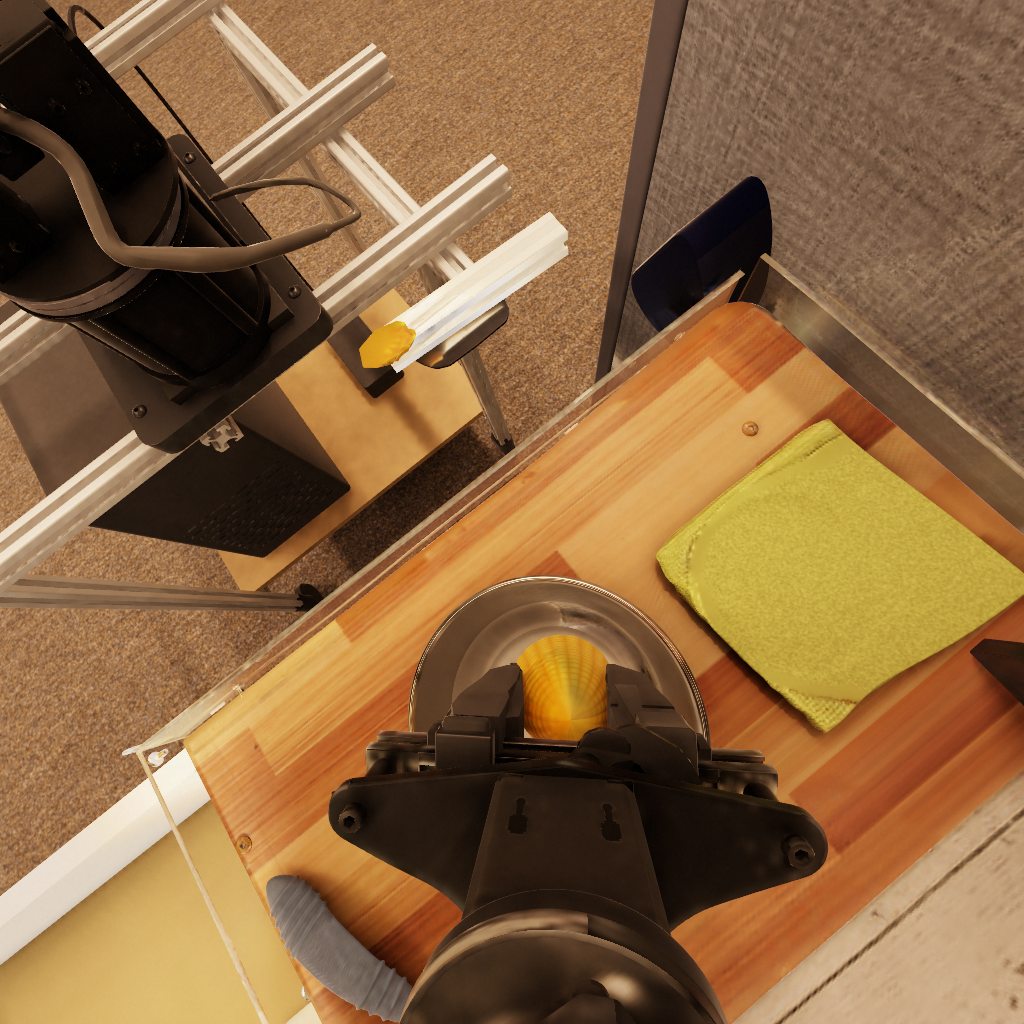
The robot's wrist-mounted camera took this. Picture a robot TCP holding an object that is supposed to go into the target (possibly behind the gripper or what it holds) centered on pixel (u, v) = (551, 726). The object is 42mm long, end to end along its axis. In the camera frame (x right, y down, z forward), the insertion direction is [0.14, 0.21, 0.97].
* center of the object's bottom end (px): (562,689)
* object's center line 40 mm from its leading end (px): (569,718)
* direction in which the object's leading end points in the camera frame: [0.06, 0.16, 0.99]

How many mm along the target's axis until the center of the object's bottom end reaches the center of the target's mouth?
Unclear when looking along the axis: probably 0 to 16 mm. A look from the side would help.
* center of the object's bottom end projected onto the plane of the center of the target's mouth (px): (563,687)

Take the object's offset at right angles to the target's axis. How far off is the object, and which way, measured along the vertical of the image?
14.5 mm toward the top

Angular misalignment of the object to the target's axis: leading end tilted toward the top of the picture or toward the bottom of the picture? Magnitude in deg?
up, 3.2°

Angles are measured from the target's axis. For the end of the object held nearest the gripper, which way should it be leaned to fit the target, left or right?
left

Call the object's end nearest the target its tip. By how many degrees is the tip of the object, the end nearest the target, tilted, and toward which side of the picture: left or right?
4.6° to the left
